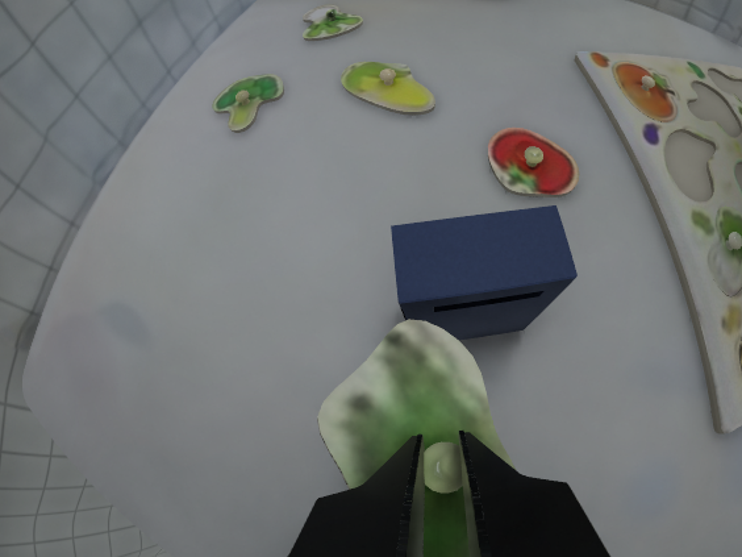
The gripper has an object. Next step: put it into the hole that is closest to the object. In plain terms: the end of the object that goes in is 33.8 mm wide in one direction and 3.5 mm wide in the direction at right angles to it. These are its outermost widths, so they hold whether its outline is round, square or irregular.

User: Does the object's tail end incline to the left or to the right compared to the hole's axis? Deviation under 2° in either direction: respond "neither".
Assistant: neither
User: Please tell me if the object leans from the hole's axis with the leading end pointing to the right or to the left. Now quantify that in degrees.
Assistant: left, 1°
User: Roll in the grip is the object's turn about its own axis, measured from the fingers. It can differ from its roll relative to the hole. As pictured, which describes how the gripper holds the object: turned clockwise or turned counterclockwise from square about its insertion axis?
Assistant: It's held turned clockwise from square.
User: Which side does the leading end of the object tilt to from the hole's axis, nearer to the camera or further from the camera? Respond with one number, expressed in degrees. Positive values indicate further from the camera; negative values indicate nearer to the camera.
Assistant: 12
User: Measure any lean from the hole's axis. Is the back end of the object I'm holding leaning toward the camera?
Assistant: Yes.
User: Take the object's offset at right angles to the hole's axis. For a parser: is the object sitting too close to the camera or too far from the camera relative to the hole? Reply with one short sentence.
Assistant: It is too close to the camera.
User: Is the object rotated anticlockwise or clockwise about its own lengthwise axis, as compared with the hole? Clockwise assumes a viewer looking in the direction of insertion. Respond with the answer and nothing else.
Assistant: clockwise
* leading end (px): (415, 322)
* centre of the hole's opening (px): (489, 302)
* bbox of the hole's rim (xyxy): [433, 290, 545, 312]
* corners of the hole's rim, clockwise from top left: (433, 307), (545, 290), (539, 296), (433, 312)
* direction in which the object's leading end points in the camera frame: [-0.09, -0.78, 0.62]
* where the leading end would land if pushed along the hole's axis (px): (412, 297)
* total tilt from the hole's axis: 12°
